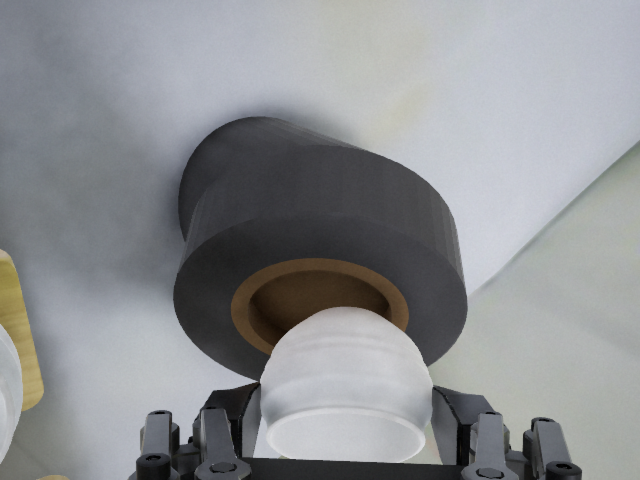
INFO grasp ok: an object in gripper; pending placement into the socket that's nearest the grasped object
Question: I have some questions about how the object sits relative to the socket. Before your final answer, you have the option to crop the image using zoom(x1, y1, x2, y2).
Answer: zoom(260, 170, 570, 480)
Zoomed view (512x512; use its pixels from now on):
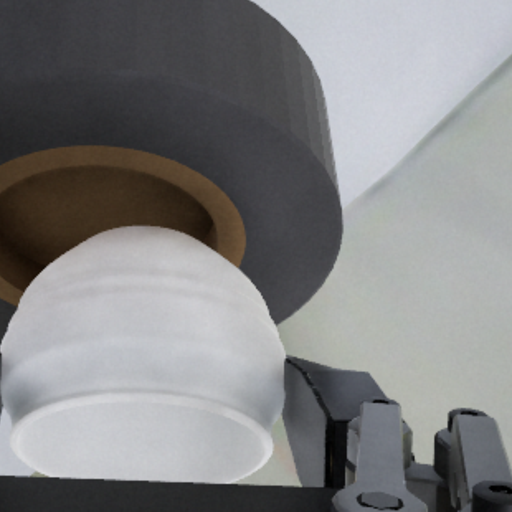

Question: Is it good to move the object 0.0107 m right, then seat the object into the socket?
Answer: Not yet. That move goes the wrong way. Swing the object's tail end 6 degrees toward the camera, pivoting on its leading end. Shift the object 0.0107 m left. Then push it straight in.

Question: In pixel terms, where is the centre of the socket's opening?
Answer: (98, 243)

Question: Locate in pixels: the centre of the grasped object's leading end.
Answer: (143, 259)

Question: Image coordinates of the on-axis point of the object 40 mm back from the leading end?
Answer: (140, 428)

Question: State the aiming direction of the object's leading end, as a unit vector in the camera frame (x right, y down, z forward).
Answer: [0.04, -0.79, 0.62]

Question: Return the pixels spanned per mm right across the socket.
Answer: 4.3

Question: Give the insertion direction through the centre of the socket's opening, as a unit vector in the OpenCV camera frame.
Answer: [0.04, -0.72, 0.69]

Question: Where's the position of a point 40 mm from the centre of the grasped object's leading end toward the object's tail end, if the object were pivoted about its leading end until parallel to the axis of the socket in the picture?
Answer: (141, 419)

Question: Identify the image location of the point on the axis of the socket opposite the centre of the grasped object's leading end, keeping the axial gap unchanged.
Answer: (97, 259)

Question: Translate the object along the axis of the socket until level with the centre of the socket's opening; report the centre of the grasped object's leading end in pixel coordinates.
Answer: (143, 243)
